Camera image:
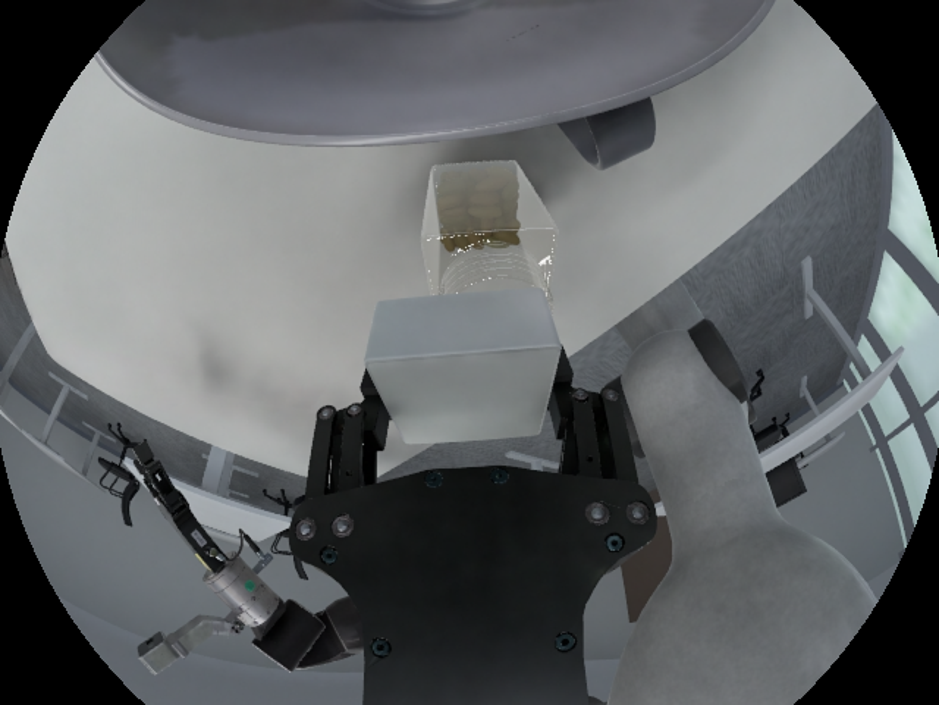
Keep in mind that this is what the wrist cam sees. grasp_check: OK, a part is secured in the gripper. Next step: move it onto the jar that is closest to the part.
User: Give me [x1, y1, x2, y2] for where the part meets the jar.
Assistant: [290, 220, 600, 530]
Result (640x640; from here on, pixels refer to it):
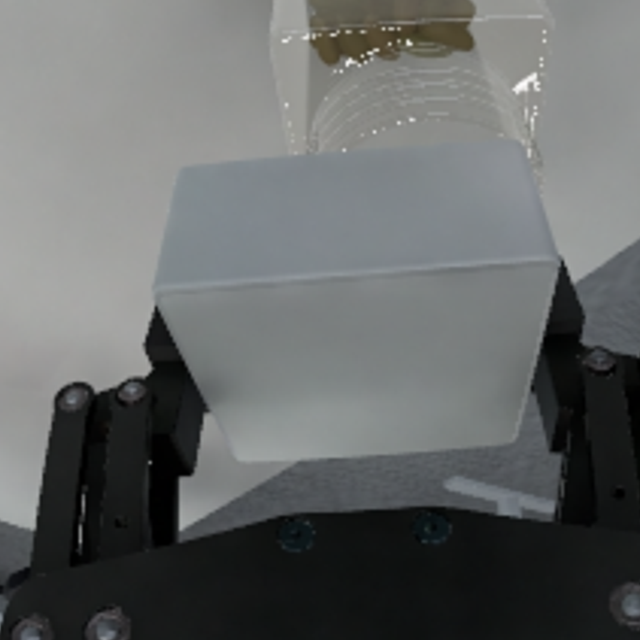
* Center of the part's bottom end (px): [360, 266]
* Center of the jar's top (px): [429, 209]
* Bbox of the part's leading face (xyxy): [172, 137, 526, 359]
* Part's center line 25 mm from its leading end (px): [366, 381]
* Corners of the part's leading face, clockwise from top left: [172, 166], [526, 137], [498, 340], [242, 359]
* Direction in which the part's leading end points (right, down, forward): [-0.05, -0.76, 0.65]
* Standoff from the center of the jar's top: 9 mm
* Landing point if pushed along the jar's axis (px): [358, 231]
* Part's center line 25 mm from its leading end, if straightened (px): [367, 381]

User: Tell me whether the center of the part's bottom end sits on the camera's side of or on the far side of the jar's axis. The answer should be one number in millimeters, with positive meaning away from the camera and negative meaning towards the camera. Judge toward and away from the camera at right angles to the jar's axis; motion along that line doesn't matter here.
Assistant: 4

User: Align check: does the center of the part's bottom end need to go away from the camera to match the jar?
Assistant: No

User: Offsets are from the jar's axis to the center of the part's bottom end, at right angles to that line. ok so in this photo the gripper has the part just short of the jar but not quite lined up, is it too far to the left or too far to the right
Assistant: too far to the left
